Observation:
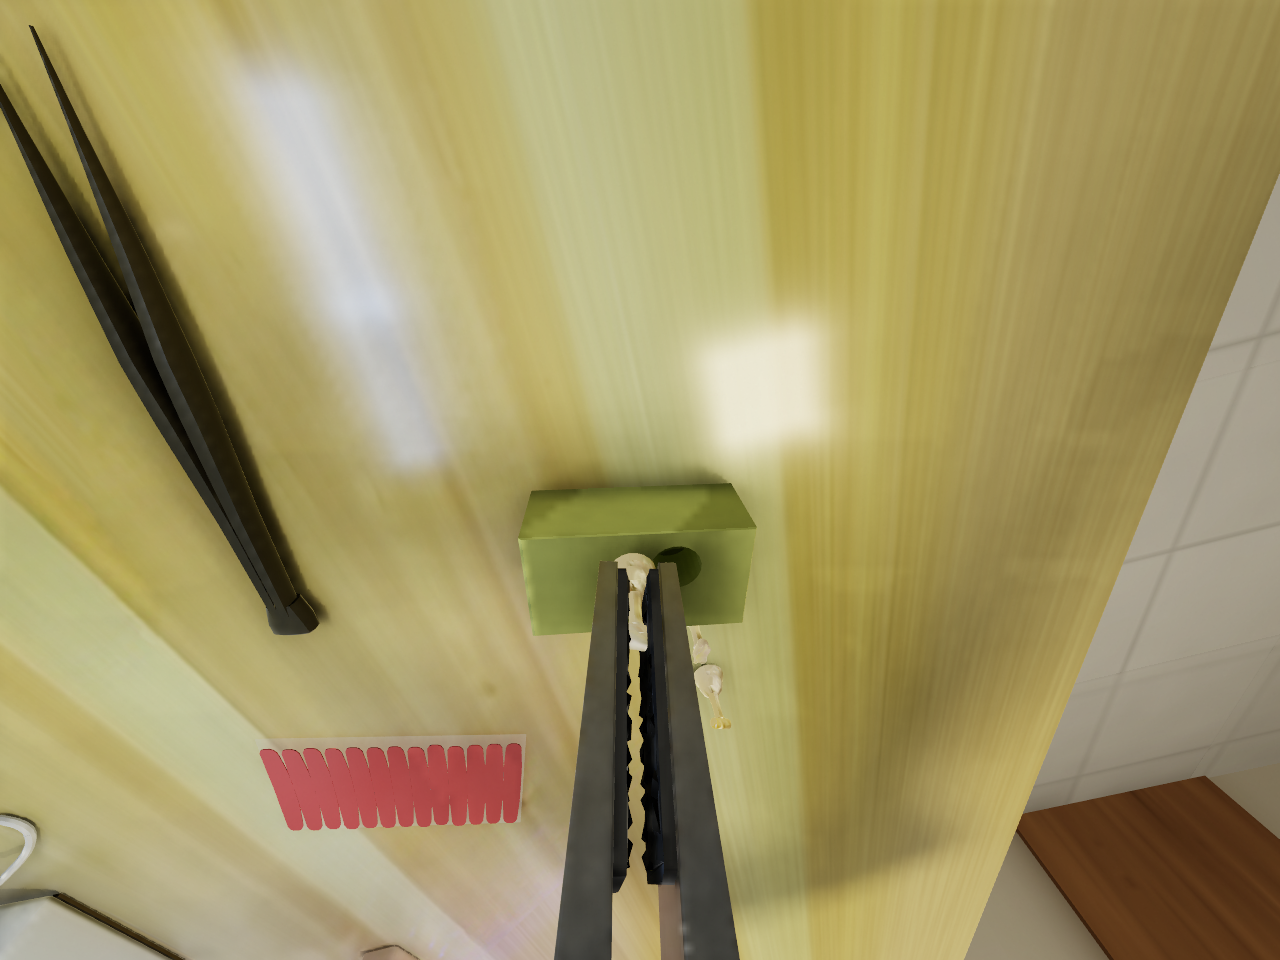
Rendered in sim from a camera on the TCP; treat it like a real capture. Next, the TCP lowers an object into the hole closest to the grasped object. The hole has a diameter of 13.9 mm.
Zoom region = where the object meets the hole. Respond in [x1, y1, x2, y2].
[520, 430, 780, 690]
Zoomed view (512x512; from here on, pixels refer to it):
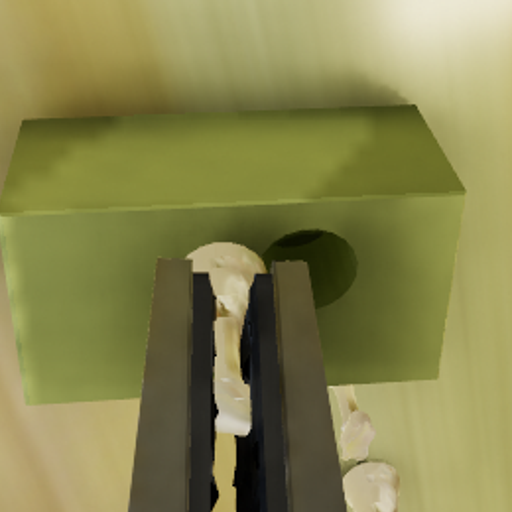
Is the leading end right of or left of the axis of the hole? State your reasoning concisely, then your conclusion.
Leading end at (221, 280), hole at (307, 271)
Gap along the axis ≈ 4.1 mm
Pushed straight in, it lands at (219, 260)
Its miss has a component of 84.1 px left
Scale that way ≈ 7.36 px/mm
Offset = 84.1 / 7.36 = 11.4 mm
So: left
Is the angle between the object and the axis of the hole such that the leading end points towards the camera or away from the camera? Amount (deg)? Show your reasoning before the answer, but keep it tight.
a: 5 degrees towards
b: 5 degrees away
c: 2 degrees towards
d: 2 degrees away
If it were straight, the object would be seen about 40° from end-on
It's seen about 38° from end-on
Its back end leans 40 - 38 = 2° towards the camera, so its leading end points away from the camera
So: d
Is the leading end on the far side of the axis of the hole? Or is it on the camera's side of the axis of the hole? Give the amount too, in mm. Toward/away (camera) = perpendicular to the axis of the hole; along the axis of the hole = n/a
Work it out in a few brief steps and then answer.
Leading end at (221, 280), hole at (307, 271)
Gap along the axis ≈ 4.1 mm
Pushed straight in, it lands at (219, 260)
Its miss has a component of 26.3 px towards the camera
Scale that way ≈ 5.83 px/mm
Offset = 26.3 / 5.83 = 4.5 mm
So: camera's side, 4.5 mm
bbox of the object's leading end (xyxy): [175, 241, 268, 316]
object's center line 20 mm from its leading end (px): (228, 395)
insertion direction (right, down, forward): [-0.09, -0.46, 0.89]
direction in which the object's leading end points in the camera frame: [-0.05, -0.43, 0.90]
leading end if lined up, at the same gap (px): (312, 291)
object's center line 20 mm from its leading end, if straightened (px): (234, 398)
